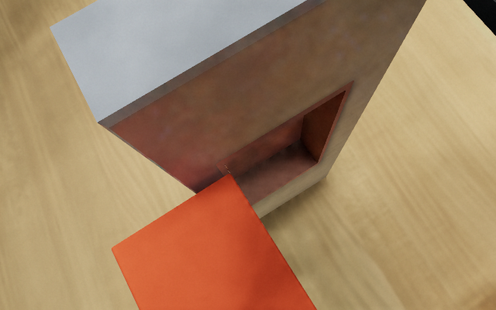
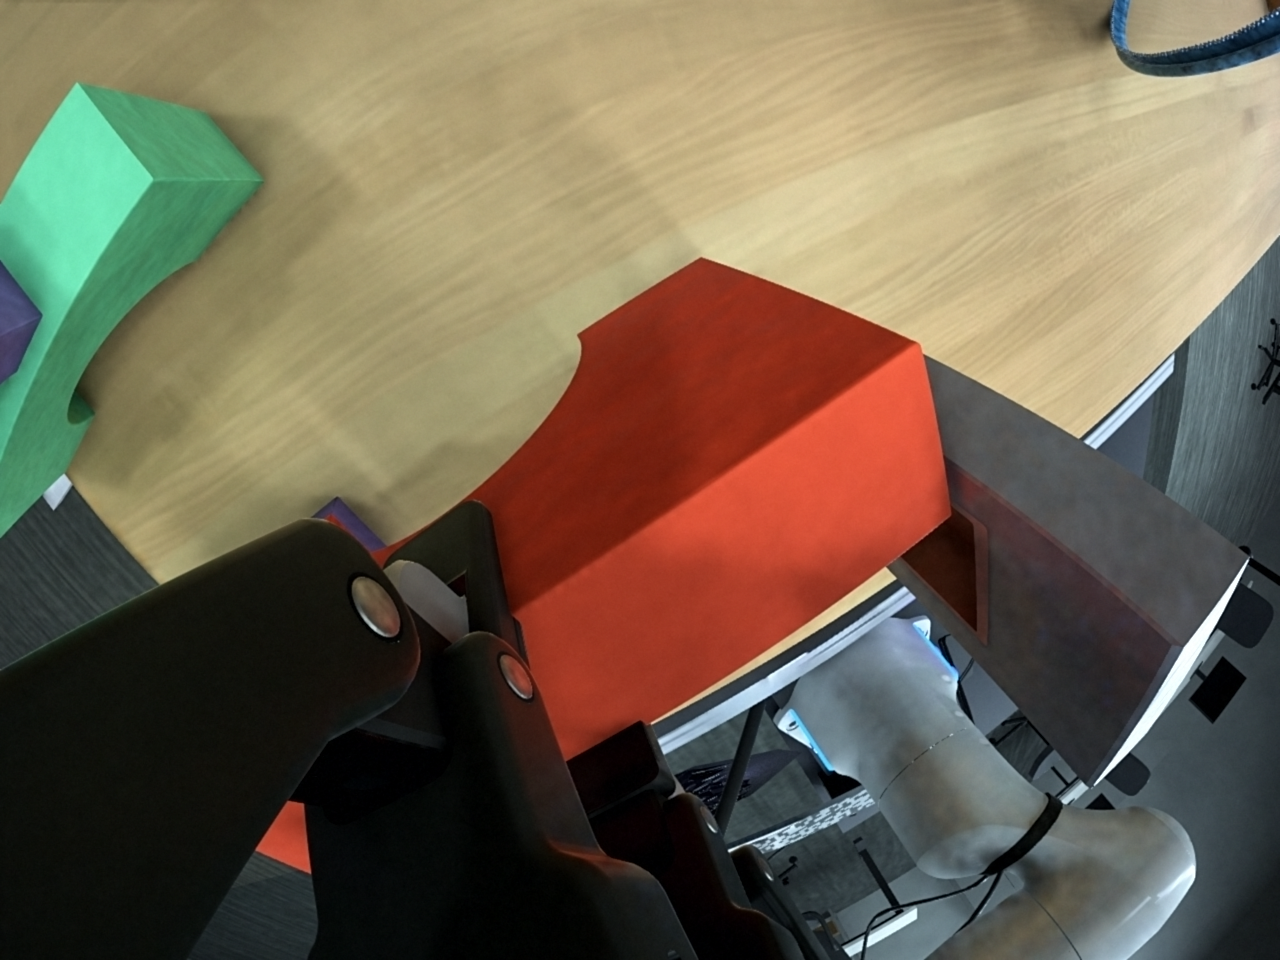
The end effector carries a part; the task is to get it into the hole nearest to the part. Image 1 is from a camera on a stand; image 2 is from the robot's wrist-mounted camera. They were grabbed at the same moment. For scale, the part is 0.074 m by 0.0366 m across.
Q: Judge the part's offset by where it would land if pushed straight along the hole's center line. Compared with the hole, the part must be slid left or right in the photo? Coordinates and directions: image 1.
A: Right

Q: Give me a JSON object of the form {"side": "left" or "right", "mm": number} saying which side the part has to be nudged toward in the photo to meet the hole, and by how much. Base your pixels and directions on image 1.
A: {"side": "right", "mm": 36.9}

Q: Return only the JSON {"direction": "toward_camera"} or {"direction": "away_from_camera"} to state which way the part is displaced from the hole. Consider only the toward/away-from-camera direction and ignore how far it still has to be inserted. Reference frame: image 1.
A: {"direction": "away_from_camera"}

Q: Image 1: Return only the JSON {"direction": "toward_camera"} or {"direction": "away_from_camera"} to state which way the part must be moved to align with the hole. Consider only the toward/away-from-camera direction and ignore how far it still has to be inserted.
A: {"direction": "toward_camera"}

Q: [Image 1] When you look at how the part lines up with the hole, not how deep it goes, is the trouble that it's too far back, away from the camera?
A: Yes
